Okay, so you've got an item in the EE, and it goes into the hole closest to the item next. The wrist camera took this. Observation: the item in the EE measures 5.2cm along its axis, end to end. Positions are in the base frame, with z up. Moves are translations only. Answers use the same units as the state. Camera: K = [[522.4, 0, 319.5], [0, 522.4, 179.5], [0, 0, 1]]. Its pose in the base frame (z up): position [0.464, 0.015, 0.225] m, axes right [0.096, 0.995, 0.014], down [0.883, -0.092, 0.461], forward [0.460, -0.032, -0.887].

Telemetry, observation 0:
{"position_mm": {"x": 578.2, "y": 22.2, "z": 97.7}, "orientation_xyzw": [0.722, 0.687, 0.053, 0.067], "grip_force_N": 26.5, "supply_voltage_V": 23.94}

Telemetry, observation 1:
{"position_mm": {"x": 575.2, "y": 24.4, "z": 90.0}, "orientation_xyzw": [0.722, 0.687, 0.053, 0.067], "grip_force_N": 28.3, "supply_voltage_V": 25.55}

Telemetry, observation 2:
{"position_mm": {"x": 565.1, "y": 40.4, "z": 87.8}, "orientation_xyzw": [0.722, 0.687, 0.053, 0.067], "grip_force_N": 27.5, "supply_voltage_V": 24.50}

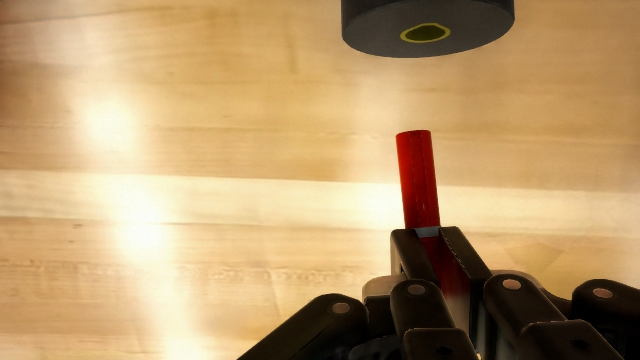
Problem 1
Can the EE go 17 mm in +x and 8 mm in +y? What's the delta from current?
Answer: {"x": 17.0, "y": 8.0, "z": 0.0}
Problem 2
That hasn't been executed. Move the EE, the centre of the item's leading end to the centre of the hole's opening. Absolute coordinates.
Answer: {"x": 537.5, "y": 47.5, "z": 72.1}
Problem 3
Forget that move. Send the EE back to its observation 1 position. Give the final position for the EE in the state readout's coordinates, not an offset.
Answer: {"x": 575.2, "y": 24.4, "z": 90.0}
